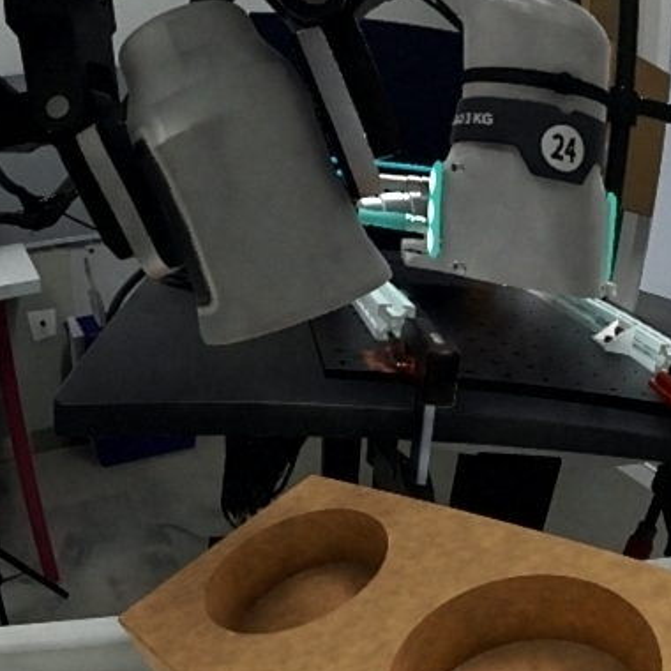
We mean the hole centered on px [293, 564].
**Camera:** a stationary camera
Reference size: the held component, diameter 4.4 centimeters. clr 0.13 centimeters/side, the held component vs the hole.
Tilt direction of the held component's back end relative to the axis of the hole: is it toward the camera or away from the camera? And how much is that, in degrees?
0°

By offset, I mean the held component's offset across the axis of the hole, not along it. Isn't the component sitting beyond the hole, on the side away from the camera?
Yes

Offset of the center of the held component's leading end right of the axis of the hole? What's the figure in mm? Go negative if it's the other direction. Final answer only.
23

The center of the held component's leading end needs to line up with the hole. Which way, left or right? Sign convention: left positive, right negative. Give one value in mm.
23

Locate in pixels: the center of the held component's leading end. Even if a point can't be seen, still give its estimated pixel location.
(297, 306)

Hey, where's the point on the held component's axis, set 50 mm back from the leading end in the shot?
(212, 102)

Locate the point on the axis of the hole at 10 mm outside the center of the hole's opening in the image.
(277, 530)

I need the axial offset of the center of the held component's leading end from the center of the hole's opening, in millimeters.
53 mm

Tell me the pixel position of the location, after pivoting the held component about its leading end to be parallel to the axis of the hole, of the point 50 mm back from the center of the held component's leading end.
(209, 103)

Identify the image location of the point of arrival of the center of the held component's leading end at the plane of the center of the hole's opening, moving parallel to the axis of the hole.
(371, 502)
